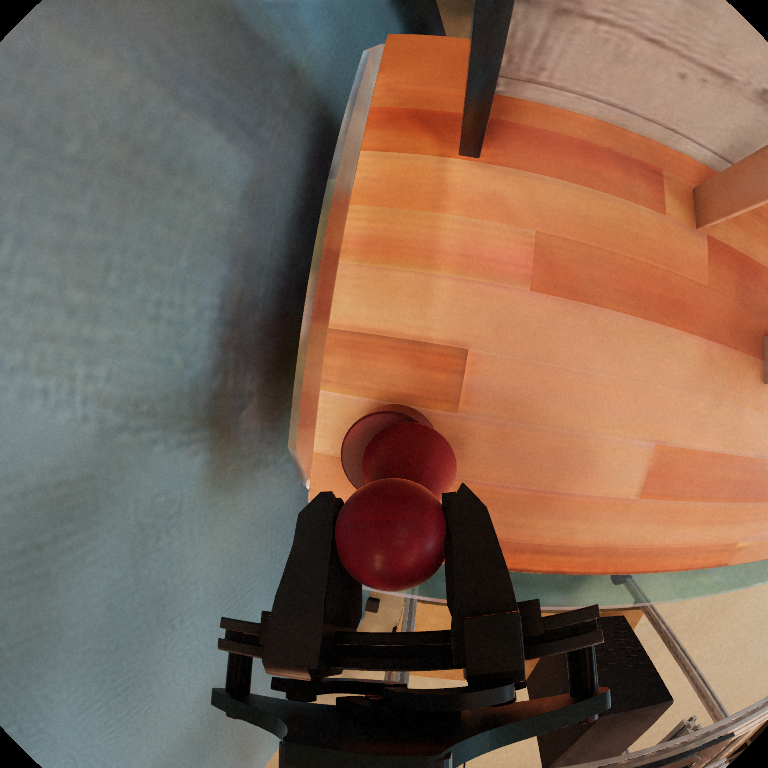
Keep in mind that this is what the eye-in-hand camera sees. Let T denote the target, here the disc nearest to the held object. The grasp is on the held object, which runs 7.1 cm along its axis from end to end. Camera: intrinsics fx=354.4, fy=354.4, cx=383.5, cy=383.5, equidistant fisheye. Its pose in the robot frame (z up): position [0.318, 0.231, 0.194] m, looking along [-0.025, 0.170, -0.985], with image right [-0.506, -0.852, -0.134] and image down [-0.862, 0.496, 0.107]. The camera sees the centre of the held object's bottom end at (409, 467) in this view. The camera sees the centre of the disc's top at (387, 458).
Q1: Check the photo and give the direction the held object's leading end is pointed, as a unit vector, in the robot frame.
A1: [0.00, -0.01, -1.00]

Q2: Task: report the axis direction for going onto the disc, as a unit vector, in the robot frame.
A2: [0.00, 0.00, -1.00]

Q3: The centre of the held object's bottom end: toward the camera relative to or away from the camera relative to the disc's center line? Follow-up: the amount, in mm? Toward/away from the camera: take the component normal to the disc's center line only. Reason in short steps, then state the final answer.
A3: Leading end at (409, 467), disc at (387, 458)
Gap along the axis ≈ 0.5 mm
Pushed straight on, it lands at (409, 467)
Its miss has a component of 1.8 px away from the camera
Scale that way ≈ 2.27 px/mm
Offset = 1.8 / 2.27 = 0.8 mm
Final answer: Away, 0.8 mm

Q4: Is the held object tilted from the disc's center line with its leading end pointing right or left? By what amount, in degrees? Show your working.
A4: Leading end at (409, 467)
50 mm back along its center line: (395, 526)
If it were straight, that would be at (397, 526)
The difference has a component of 1.9 px left
At about 3.56 px/mm, that's 1.9 / 3.56 = 0.5 mm
Its rear end leans asin(0.5 / 50) = 1° that way, so its leading end points right
Final answer: Right, 1 degree

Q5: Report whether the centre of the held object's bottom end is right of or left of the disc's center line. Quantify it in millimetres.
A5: Right, 9.8 mm

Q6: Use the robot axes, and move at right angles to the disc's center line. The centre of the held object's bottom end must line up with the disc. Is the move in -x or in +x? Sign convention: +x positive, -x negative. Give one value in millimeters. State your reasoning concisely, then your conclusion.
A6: Move right ≈ -9.8 mm, along [-0.72, -0.70, 0.00]
Move away from the camera ≈ -0.8 mm, along [-0.70, 0.72, 0.00]
x: -9.8 × -0.72 + -0.8 × -0.7 = 7.6 mm
Final answer: +7.6
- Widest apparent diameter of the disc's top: 96 px
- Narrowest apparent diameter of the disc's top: 90 px
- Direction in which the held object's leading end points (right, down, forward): [0.15, -0.11, 0.98]
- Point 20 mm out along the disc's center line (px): (380, 476)
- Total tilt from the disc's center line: 1 degree
